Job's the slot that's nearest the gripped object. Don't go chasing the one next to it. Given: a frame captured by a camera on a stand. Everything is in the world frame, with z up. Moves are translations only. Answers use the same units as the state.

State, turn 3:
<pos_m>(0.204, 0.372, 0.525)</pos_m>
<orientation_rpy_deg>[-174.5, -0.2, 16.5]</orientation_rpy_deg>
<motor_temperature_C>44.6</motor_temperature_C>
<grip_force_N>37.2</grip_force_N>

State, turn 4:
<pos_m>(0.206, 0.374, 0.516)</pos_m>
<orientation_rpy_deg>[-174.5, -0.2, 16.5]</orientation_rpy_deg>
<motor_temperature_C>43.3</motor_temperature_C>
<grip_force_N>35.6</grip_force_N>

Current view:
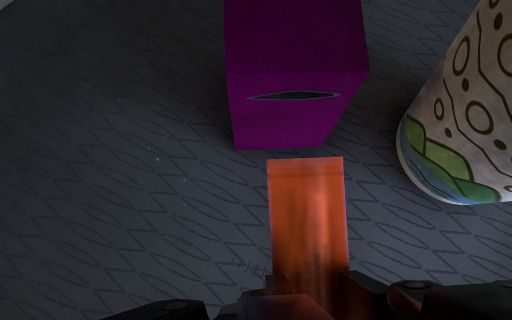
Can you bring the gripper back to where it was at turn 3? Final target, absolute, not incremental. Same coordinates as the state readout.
(0.204, 0.372, 0.525)
